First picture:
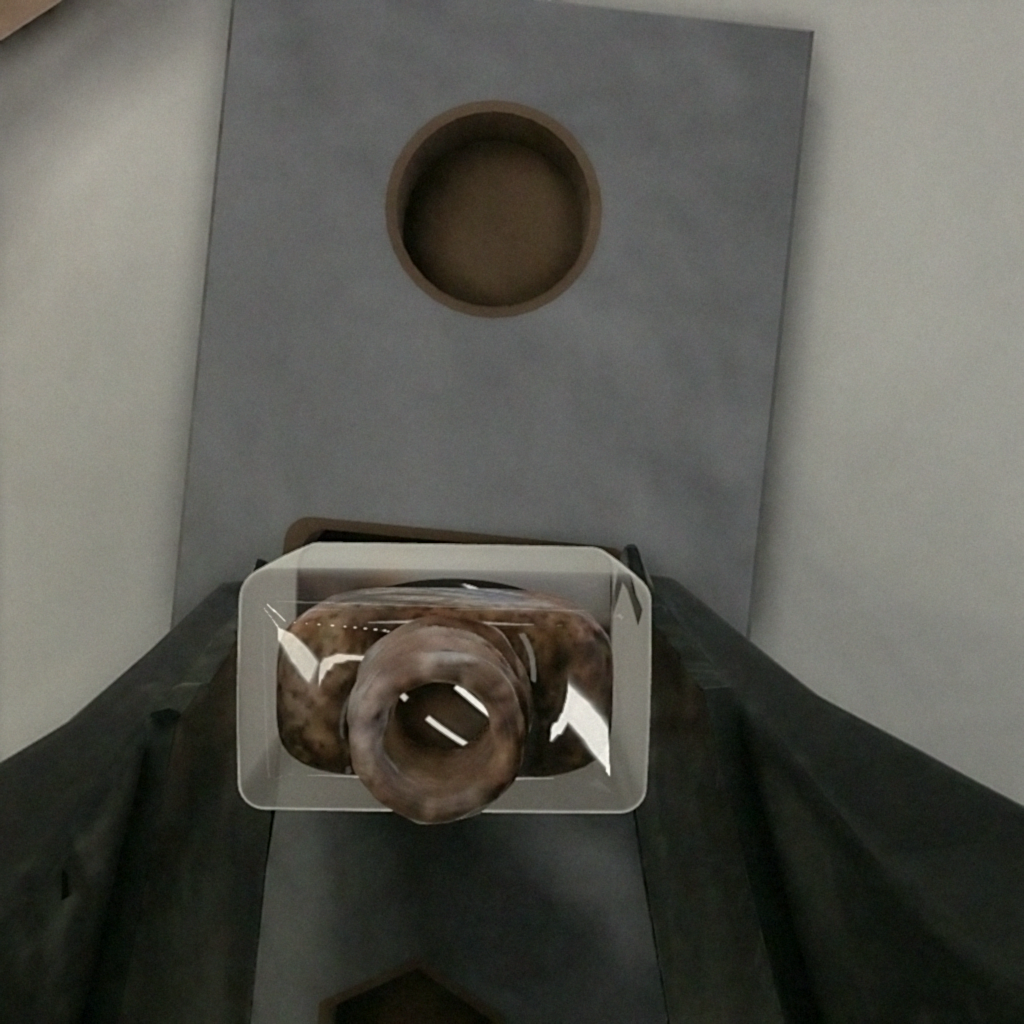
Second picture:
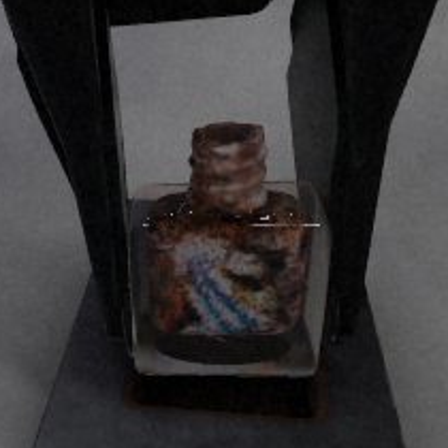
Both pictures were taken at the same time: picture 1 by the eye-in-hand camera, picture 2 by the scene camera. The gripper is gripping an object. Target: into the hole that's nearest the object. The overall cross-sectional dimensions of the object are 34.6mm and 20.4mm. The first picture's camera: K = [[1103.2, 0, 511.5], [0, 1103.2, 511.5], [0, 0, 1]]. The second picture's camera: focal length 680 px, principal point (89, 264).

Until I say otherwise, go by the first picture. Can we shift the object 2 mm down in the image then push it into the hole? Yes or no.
No. Roll the object 5° clockwise, as seen from its back end. Then make that move, and push it straight in.
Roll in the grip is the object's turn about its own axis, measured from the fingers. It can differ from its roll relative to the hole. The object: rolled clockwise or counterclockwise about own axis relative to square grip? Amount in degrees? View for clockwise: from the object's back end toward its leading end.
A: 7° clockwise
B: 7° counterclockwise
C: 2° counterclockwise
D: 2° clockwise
D
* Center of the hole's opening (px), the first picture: (450, 638)
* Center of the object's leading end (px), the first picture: (454, 634)
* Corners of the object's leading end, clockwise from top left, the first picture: (299, 541), (612, 546), (607, 726), (297, 722)
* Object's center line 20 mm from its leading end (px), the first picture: (448, 669)
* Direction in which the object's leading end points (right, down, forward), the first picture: [-0.02, -0.05, 1.00]
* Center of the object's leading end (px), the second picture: (221, 347)
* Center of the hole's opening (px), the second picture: (223, 372)
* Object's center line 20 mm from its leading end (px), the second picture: (224, 262)
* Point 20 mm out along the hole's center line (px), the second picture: (226, 295)
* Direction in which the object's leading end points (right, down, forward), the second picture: [0.08, 0.85, 0.52]
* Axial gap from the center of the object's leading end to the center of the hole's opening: 8 mm
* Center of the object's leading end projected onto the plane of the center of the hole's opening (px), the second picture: (220, 377)
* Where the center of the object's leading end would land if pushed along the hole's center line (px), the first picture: (456, 625)
